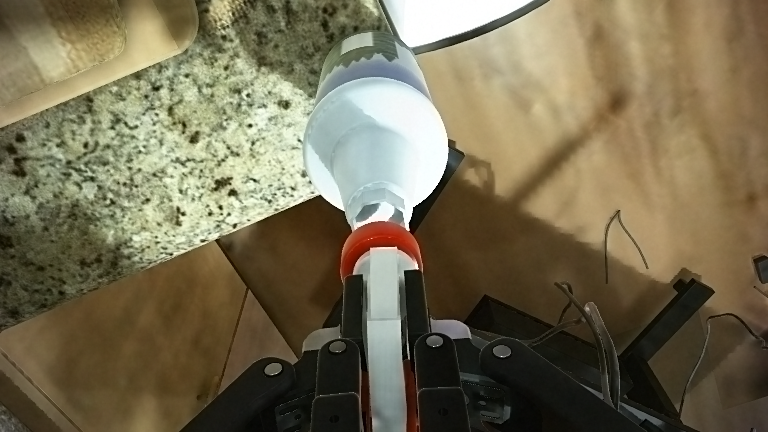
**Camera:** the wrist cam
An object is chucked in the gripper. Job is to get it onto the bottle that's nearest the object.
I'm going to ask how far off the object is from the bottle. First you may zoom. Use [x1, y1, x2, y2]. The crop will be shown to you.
[220, 112, 540, 432]
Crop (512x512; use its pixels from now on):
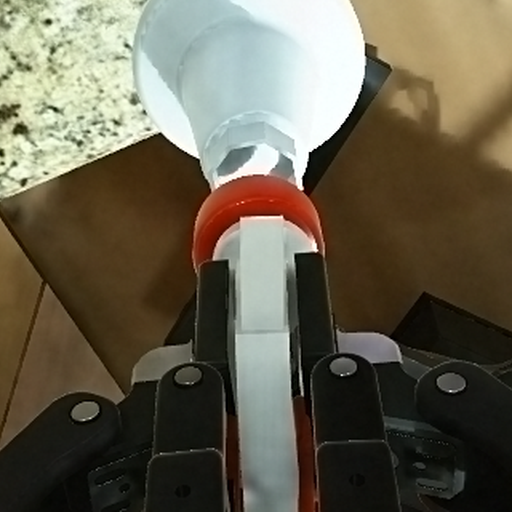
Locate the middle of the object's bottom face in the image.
(257, 233)
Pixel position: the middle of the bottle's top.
(255, 181)
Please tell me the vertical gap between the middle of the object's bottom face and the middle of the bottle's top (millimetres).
23.7 mm
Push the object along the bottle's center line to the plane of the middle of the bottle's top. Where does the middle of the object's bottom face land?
(255, 188)
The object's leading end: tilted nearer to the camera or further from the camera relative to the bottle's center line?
Further
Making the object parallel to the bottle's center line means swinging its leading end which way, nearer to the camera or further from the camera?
Nearer
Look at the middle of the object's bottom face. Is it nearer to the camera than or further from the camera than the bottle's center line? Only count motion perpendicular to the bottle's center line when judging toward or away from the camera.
Further
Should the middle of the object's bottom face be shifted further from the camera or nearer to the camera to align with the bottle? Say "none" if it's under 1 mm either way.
Nearer
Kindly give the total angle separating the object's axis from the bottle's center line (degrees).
8°
